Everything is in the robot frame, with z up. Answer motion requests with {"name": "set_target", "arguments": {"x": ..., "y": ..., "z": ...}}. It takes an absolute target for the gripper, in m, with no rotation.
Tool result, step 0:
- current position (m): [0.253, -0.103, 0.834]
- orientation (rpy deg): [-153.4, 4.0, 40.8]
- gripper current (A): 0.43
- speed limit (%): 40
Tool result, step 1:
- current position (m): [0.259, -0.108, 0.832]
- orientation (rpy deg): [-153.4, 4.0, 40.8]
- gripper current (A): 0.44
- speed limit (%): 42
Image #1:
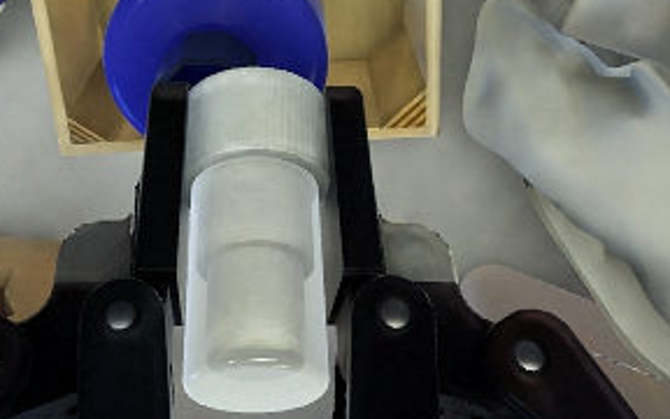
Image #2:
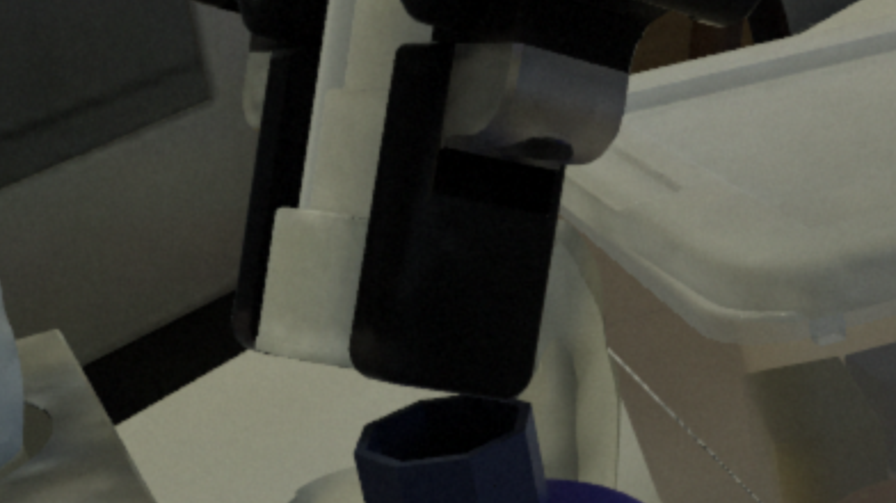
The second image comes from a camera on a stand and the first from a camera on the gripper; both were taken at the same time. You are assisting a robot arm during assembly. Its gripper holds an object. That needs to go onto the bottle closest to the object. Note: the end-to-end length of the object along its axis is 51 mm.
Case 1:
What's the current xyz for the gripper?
[0.259, -0.108, 0.832]

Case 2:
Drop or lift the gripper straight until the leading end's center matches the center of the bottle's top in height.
{"name": "set_target", "arguments": {"x": 0.259, "y": -0.108, "z": 0.825}}

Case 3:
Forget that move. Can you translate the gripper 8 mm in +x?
{"name": "set_target", "arguments": {"x": 0.267, "y": -0.108, "z": 0.832}}
